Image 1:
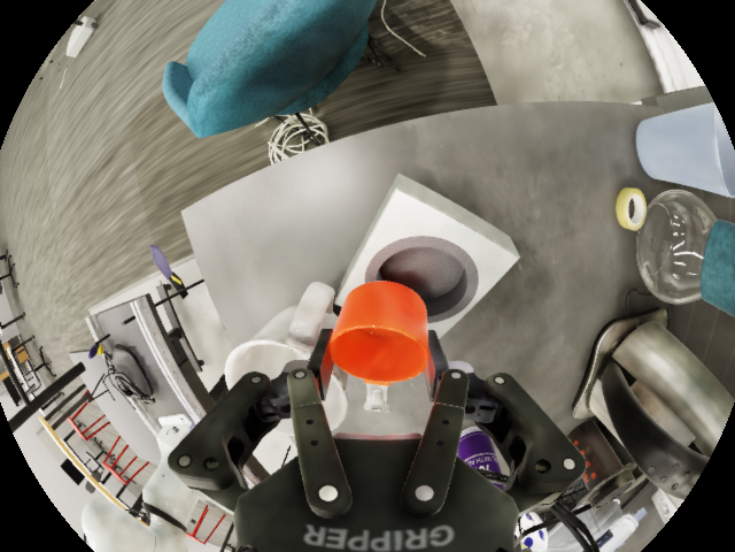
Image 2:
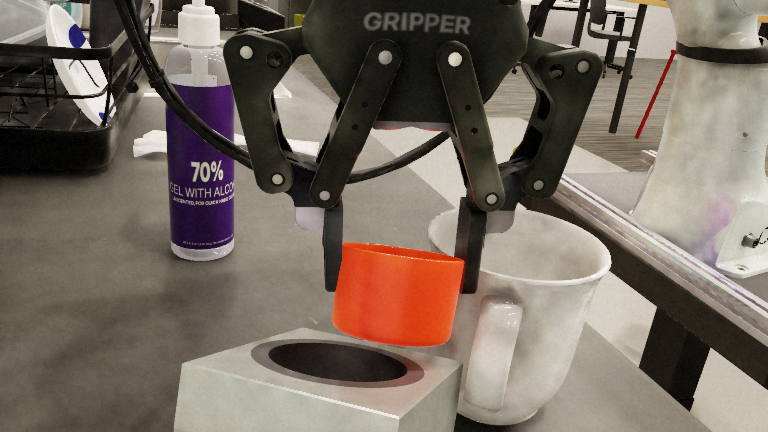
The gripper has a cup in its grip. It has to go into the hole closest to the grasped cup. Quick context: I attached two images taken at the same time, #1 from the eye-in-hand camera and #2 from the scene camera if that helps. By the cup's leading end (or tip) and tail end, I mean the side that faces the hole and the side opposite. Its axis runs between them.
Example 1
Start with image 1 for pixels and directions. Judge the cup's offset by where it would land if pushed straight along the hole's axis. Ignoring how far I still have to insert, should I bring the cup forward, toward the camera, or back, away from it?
I should bring it forward.
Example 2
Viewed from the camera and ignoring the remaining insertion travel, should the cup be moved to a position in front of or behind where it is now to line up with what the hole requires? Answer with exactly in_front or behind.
in_front
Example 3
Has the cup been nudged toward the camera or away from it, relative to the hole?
Away from it
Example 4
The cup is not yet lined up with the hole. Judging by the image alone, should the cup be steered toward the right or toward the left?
Toward the right
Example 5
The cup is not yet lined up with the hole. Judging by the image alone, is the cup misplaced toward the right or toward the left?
Toward the left
